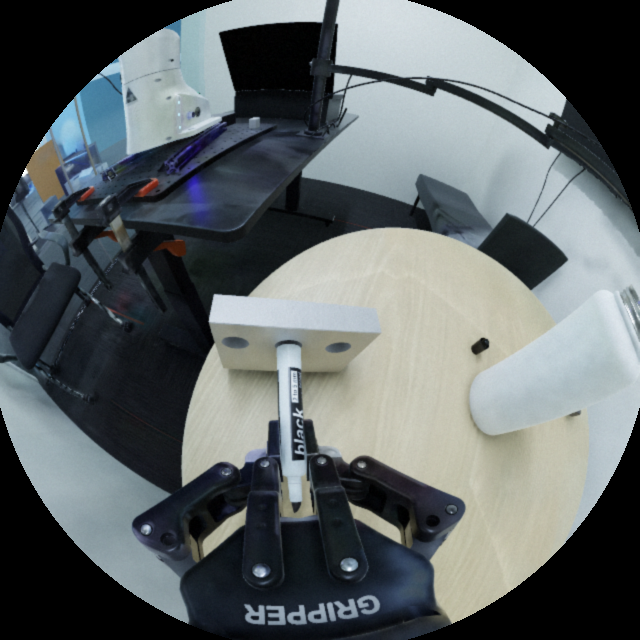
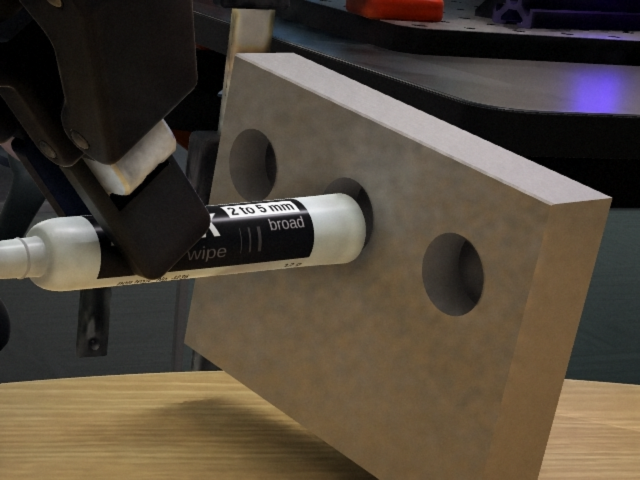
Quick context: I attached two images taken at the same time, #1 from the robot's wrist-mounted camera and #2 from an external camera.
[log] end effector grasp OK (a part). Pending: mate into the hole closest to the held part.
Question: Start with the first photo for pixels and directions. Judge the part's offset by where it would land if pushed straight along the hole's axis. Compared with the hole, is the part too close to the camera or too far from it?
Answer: Too far
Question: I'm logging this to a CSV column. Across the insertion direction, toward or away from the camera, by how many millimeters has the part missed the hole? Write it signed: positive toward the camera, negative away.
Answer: -3
